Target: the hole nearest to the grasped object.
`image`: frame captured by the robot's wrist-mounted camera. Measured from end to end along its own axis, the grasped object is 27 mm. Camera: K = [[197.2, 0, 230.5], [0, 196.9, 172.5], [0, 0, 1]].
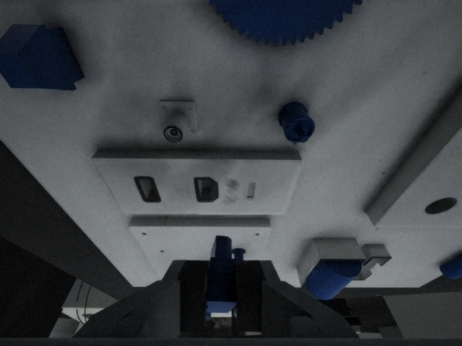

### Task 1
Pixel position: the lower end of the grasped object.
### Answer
(221,244)
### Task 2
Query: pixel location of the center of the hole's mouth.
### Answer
(206,190)
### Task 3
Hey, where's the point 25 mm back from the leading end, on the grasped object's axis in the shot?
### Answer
(219,302)
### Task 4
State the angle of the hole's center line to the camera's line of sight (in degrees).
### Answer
48°
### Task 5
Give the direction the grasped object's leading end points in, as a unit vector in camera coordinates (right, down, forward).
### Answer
[0.00, -0.71, 0.70]
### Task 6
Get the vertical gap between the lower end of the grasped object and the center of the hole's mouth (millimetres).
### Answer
34.8 mm
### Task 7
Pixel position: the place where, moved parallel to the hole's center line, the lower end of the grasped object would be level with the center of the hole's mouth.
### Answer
(223,192)
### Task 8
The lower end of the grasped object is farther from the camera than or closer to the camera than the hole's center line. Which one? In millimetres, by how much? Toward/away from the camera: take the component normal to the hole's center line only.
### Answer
farther, 1.1 mm
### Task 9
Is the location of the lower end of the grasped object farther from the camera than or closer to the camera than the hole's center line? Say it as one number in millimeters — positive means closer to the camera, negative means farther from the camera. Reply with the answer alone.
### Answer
-1.1
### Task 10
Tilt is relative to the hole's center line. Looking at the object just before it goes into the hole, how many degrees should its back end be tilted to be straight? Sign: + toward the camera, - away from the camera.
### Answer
+3°
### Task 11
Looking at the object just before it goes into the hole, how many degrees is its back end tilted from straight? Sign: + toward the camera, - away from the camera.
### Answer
-3°
